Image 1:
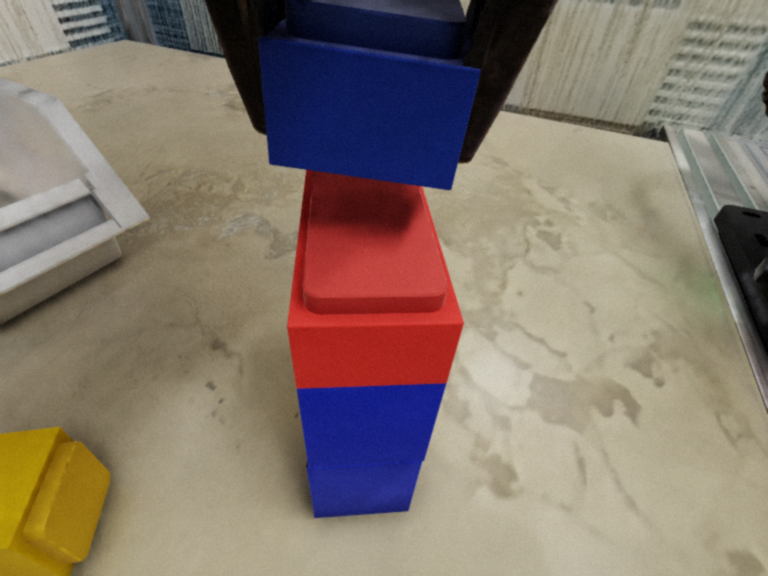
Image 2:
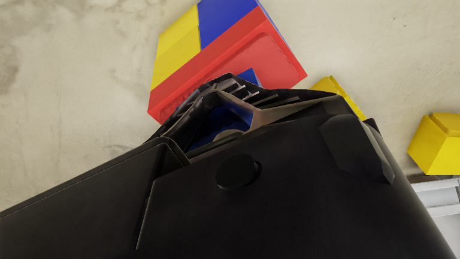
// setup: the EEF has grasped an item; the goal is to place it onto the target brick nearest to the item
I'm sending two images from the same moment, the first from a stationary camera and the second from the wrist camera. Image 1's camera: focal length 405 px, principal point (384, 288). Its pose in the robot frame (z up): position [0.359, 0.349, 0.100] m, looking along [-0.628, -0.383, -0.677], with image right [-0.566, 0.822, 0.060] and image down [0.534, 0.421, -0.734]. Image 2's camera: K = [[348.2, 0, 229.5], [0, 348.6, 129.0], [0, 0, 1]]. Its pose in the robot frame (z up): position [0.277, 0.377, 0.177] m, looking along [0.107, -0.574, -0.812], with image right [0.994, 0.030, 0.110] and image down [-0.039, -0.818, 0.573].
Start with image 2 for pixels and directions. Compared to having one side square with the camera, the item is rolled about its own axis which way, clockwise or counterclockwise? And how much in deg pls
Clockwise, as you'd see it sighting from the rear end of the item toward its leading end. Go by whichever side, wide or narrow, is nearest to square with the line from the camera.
counterclockwise, 19°

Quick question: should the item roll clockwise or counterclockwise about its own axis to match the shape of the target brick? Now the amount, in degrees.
counterclockwise, 10°

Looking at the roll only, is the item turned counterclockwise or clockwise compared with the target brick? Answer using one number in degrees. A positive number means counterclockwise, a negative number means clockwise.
-10

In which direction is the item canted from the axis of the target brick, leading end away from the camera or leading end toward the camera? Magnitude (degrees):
away, 3°

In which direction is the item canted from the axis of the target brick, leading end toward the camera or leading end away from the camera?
away

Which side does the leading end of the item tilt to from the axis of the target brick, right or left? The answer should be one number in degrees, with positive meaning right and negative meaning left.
1
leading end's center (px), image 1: (370, 140)
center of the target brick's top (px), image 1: (368, 206)
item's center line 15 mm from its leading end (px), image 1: (377, 58)
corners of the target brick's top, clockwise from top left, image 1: (314, 149), (410, 151), (452, 294), (299, 297)
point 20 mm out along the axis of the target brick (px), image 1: (372, 117)
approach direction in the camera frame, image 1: [-0.06, 0.73, 0.68]
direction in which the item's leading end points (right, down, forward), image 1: [-0.11, 0.73, 0.68]
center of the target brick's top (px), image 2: (228, 100)
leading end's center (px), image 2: (233, 120)
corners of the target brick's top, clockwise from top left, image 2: (154, 119), (267, 32), (303, 80), (196, 155)
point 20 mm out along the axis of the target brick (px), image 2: (233, 126)
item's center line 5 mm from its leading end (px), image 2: (234, 127)
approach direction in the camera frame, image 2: [-0.11, -0.57, 0.81]
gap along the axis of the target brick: 16 mm
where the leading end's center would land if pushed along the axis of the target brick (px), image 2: (228, 99)
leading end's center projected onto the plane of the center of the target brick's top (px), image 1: (367, 207)
